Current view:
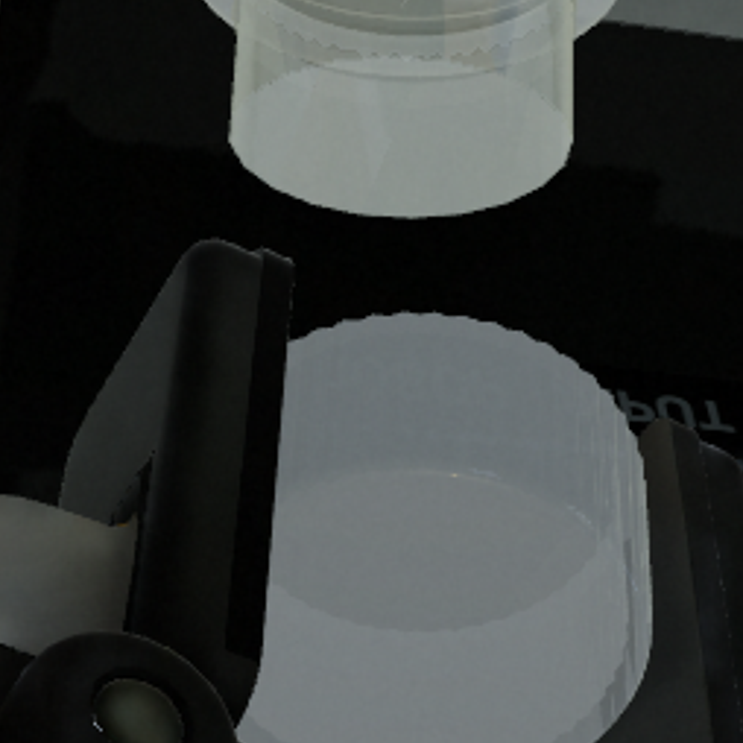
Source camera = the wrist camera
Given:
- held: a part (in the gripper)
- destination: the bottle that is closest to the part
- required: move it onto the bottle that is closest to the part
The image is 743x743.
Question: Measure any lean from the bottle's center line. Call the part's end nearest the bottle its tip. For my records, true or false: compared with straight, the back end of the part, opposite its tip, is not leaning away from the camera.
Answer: True
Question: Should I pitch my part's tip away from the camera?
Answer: No.
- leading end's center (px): (418, 487)
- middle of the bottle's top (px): (400, 142)
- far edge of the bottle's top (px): (398, 219)
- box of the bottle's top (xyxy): [228, 56, 572, 218]
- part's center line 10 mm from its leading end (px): (415, 602)
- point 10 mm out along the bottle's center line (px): (395, 273)
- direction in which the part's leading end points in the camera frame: [0.01, -0.48, 0.88]
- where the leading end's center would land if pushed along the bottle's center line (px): (428, 147)
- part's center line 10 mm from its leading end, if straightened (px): (414, 642)
